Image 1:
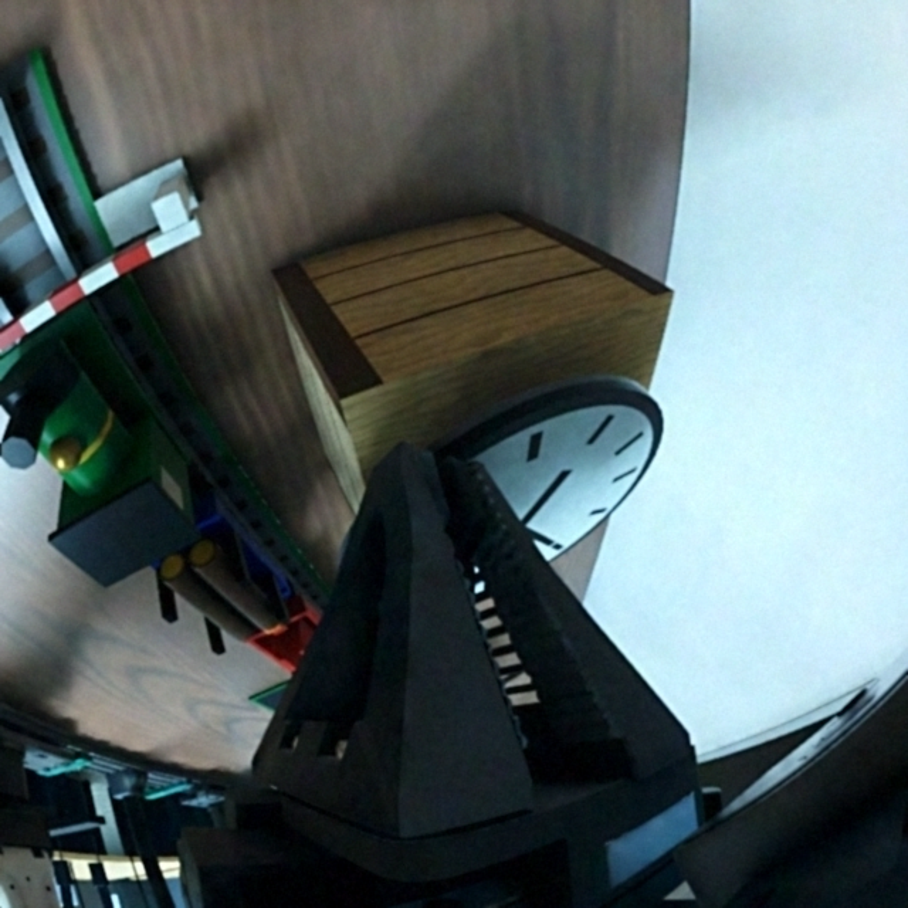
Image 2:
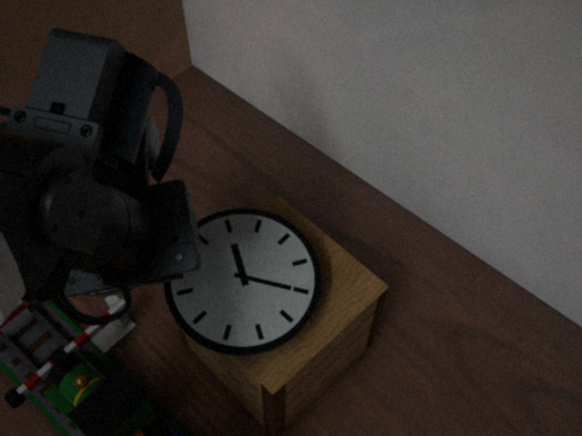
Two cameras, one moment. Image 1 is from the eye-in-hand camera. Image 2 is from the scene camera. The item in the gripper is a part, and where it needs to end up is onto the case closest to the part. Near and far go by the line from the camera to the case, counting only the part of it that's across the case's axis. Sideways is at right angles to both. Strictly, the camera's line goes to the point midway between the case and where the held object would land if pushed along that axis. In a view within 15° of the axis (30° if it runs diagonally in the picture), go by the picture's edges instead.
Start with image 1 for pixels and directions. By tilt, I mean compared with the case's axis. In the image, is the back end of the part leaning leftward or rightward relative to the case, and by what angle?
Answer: Leftward, 6°

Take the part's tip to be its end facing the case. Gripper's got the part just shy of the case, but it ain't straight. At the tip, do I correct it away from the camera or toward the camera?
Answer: Away

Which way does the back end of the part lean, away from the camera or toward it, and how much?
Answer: Away from the camera, 5 degrees.

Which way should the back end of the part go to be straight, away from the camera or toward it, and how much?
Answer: Toward the camera, 5 degrees.

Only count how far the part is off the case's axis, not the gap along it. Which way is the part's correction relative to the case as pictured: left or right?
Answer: Right

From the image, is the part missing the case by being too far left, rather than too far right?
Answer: Yes

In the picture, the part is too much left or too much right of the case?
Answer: Too much left

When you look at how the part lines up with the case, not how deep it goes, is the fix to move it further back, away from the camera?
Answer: Yes
